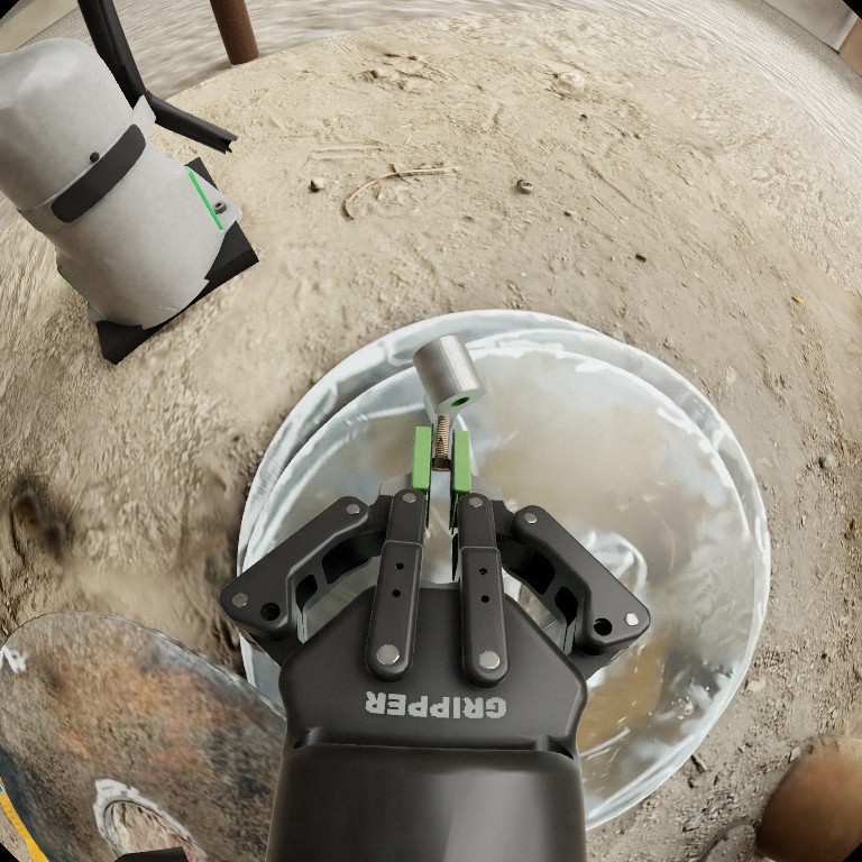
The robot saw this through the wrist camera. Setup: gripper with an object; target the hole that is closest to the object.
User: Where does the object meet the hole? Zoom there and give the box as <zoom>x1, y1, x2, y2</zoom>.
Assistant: <zoom>390, 350, 510, 470</zoom>
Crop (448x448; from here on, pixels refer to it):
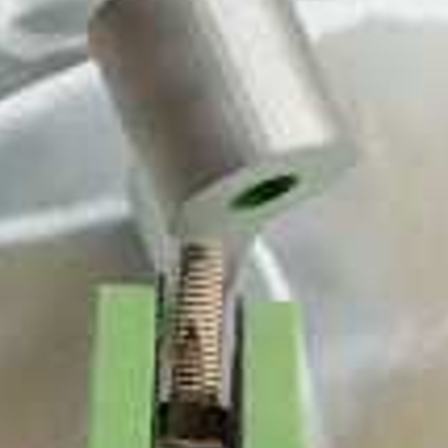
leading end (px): [204, 247]
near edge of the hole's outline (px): [260, 183]
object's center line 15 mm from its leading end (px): [196, 366]
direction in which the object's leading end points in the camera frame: [0.08, -0.97, 0.24]
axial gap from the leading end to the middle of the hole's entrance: 3 mm
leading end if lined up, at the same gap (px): [273, 214]
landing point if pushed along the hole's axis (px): [196, 225]
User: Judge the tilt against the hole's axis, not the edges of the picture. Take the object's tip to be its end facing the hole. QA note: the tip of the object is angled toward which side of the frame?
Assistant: Right
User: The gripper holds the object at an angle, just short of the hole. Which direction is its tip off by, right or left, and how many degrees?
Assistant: Right, 25 degrees
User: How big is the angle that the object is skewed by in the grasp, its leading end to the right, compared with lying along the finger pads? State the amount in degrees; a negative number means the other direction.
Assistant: +1
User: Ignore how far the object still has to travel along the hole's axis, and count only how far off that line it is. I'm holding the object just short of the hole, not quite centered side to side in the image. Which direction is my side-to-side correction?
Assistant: Rightward.
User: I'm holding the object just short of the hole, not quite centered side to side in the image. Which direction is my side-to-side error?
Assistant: Leftward.
